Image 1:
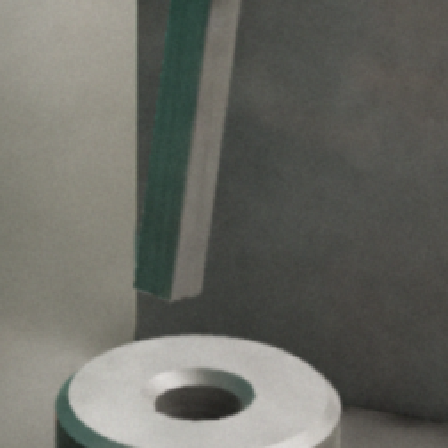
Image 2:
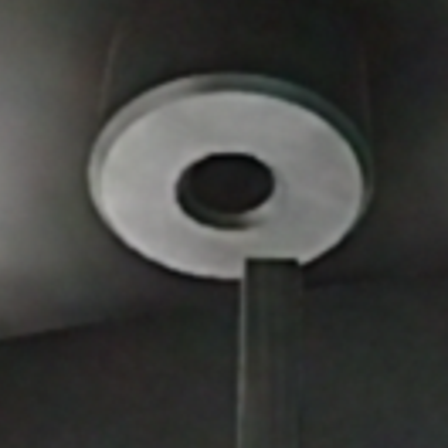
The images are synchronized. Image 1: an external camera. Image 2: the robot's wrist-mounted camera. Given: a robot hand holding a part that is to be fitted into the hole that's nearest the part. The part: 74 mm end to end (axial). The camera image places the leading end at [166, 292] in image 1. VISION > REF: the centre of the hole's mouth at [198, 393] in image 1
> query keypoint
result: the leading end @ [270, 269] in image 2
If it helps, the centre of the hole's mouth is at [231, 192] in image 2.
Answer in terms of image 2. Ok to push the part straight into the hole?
No. Swing the part's tail end 11 deg toward the camera, pivoting on its leading end. Move the part 6.0 mm left. Then slide it straight in.
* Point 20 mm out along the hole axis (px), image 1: [199, 277]
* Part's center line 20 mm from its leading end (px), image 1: [183, 167]
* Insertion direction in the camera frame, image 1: [0.00, 0.90, 0.43]
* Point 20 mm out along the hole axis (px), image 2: [227, 292]
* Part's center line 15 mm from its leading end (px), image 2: [269, 363]
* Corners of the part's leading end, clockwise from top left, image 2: [243, 254], [300, 256], [295, 283], [241, 281]
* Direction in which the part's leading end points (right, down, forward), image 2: [-0.04, -0.93, 0.36]
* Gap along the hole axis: 15.7 mm
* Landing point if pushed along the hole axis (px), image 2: [270, 192]
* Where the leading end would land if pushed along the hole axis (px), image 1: [166, 383]

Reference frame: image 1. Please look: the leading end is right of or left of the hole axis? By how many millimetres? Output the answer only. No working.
4.9 mm left

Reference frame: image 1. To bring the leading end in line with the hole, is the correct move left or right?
Right
